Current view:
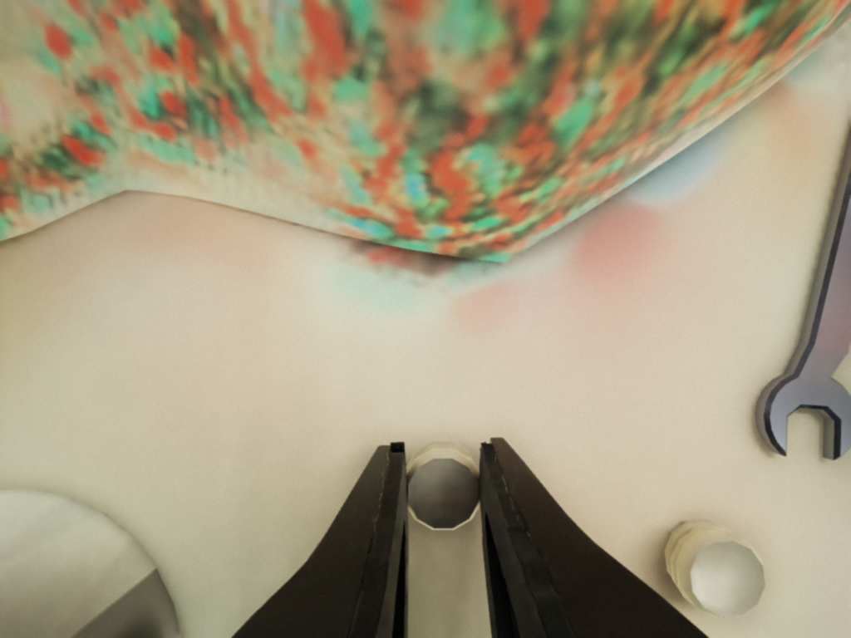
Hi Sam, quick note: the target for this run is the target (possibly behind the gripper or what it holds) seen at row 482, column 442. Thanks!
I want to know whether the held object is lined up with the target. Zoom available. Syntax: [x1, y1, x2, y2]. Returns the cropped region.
[340, 410, 480, 550]
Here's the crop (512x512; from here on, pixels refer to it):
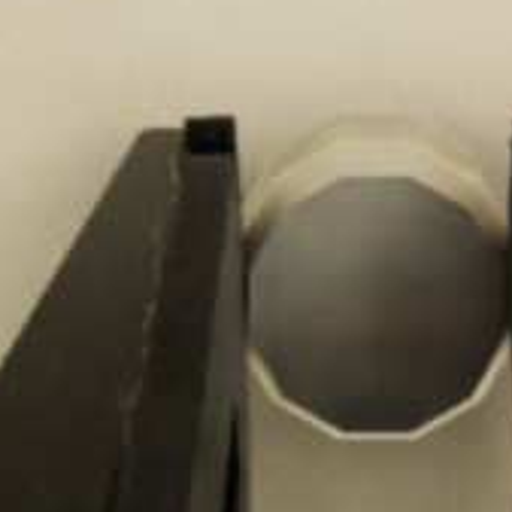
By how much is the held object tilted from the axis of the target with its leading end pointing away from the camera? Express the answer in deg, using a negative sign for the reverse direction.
-4
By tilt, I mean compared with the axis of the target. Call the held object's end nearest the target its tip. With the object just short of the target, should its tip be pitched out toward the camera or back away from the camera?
Back away from the camera
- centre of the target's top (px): (374, 263)
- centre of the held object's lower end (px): (374, 275)
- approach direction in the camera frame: [0.01, 0.06, 1.00]
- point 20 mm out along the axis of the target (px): (384, 381)
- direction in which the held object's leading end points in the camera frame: [0.01, 0.00, 1.00]
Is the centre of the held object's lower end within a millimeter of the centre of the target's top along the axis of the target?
no
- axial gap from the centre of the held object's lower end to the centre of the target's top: 3 mm
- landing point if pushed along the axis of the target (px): (373, 259)
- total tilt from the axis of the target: 4°
